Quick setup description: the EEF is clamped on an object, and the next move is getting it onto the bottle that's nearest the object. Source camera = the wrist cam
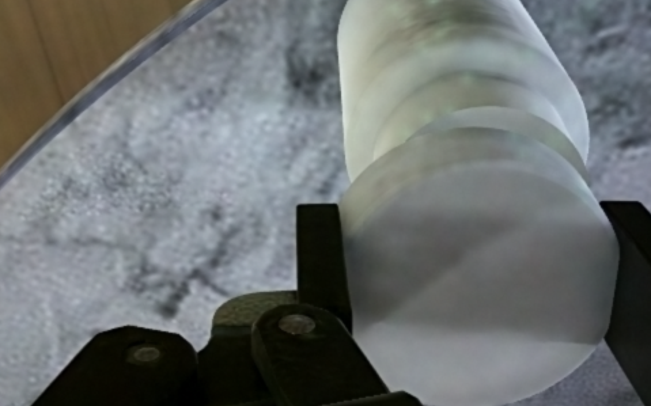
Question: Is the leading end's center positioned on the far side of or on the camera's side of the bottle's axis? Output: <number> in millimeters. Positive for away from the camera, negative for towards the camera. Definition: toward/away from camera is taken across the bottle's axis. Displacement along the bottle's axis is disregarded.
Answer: -5.6
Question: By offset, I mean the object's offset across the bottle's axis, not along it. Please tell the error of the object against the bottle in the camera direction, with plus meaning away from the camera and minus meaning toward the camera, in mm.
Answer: -5.6 mm
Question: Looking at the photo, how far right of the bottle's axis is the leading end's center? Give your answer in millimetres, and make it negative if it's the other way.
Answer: -6.1
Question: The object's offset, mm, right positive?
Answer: -6.1 mm
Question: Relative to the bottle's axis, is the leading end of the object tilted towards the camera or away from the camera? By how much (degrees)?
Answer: Away, 1°
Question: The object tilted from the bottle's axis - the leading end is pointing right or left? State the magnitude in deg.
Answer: Left, 3°
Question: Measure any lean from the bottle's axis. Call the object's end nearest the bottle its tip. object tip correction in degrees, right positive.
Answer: 3
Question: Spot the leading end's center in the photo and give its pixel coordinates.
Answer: (461, 250)
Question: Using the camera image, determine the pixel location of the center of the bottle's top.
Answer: (482, 201)
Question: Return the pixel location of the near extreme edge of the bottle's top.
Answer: (456, 109)
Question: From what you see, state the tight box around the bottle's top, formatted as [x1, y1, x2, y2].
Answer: [377, 106, 590, 289]
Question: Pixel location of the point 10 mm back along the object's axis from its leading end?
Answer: (474, 283)
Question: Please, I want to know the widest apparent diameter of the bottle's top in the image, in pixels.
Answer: 214 px
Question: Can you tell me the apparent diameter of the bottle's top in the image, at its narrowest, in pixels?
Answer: 181 px
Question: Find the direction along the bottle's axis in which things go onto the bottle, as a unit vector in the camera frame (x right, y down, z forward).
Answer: [0.05, -0.38, 0.92]
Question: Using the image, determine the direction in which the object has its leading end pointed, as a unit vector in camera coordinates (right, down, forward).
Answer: [0.00, -0.36, 0.93]
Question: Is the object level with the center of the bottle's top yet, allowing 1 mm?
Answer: No
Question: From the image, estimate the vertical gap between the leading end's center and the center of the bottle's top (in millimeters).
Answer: 23.2 mm
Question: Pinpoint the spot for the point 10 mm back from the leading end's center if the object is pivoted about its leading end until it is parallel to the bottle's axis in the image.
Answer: (470, 284)
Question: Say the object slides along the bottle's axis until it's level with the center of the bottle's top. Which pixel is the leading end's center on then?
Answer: (444, 185)
